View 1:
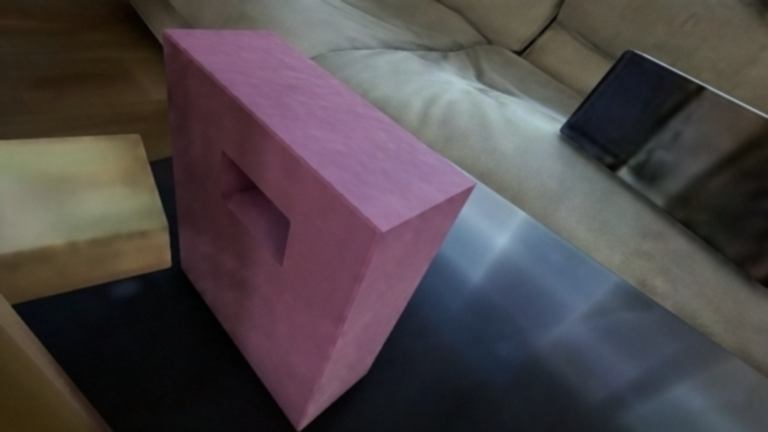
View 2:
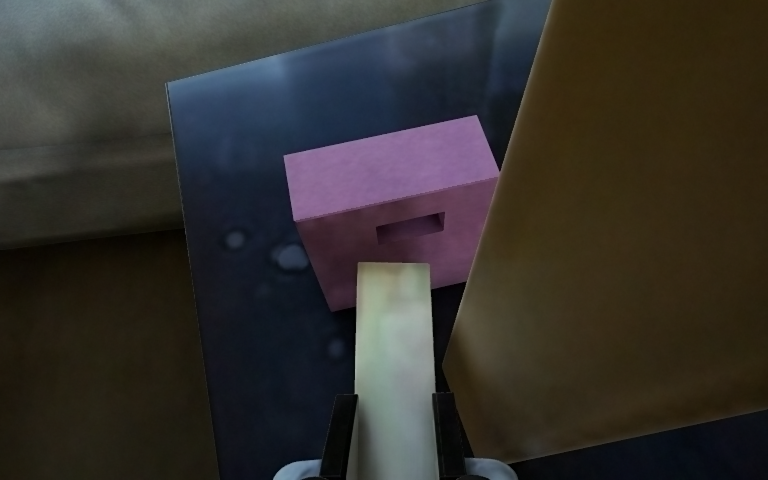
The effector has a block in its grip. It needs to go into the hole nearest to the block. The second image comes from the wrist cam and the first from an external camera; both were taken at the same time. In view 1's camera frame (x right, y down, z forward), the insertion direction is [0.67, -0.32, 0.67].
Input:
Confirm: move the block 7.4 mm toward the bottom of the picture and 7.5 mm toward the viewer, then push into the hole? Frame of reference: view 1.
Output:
Not yet. Tilt the block's back end 8.6 degrees toward the bottom of the picture and 8.5 degrees toward the viewer, pivoting on its leading end. Roll it 6.3 degrees anticlockwise, as seen from its back end. Then make that move, and push it straight in.
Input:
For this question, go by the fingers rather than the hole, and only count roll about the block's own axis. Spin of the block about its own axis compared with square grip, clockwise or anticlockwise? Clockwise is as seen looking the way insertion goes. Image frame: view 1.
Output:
Clockwise
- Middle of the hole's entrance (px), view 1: (251, 207)
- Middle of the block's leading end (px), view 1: (155, 199)
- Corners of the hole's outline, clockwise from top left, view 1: (221, 148), (290, 221), (282, 268), (220, 197)
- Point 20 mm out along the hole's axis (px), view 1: (152, 241)
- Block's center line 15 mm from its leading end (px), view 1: (59, 212)
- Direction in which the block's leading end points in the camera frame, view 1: [0.79, -0.18, 0.58]
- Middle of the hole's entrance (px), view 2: (410, 228)
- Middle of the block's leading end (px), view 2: (392, 270)
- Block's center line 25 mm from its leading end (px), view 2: (393, 337)
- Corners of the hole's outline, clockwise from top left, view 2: (375, 226), (445, 211), (443, 230), (378, 245)
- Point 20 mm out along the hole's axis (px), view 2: (424, 276)
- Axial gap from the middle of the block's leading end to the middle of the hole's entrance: 15.1 mm
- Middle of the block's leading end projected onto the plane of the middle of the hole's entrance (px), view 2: (383, 235)
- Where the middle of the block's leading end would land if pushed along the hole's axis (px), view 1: (226, 180)
